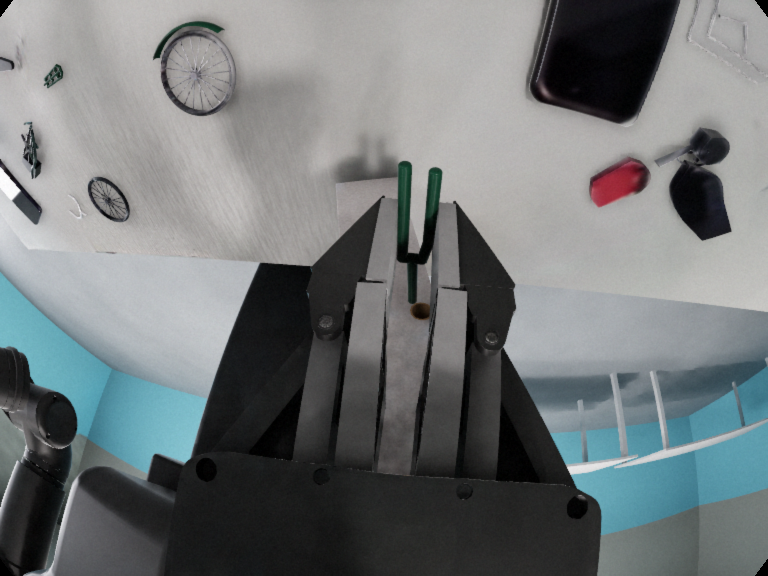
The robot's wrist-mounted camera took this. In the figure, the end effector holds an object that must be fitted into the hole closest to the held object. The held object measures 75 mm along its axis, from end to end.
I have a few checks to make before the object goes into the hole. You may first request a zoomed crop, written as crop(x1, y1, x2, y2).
crop(370, 240, 470, 340)
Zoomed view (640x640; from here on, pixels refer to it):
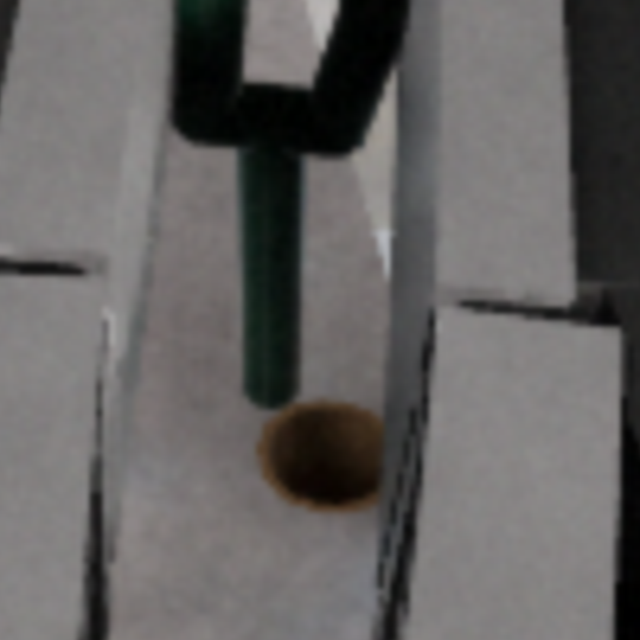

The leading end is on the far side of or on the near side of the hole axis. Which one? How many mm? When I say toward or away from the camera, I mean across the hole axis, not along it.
2.4 mm to the far side

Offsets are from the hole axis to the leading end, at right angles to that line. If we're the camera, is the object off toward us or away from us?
away from us

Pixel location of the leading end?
[270, 391]

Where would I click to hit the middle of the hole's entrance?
[329, 455]

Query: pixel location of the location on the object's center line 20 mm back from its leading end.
[283, 222]

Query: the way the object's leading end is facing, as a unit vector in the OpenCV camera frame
[0.03, 0.61, 0.80]

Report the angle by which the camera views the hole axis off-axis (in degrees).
33

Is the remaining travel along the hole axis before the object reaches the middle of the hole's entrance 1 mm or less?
no

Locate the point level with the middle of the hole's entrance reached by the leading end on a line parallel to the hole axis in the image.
[267, 422]
